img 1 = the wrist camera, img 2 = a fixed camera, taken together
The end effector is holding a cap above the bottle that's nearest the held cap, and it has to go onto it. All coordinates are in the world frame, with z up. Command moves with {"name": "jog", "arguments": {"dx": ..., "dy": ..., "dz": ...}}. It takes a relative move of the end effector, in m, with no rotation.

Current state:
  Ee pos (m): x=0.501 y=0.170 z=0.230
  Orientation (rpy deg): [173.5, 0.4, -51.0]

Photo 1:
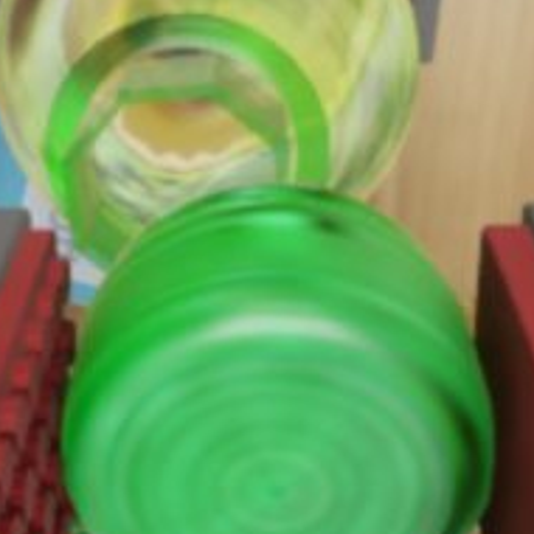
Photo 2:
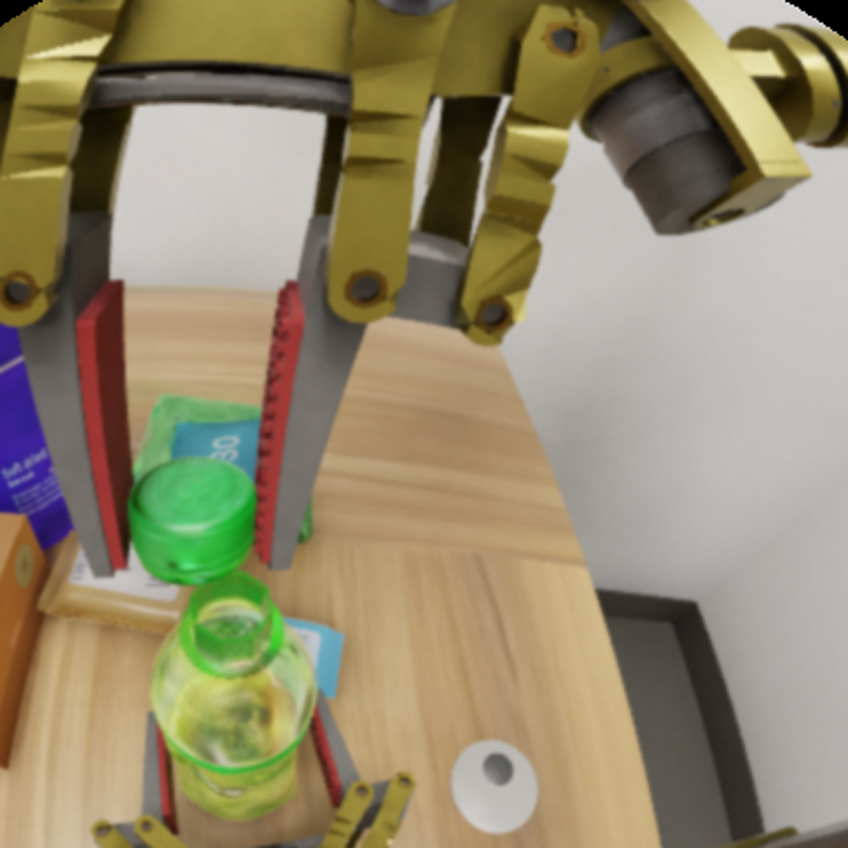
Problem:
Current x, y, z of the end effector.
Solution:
x=0.501 y=0.170 z=0.230
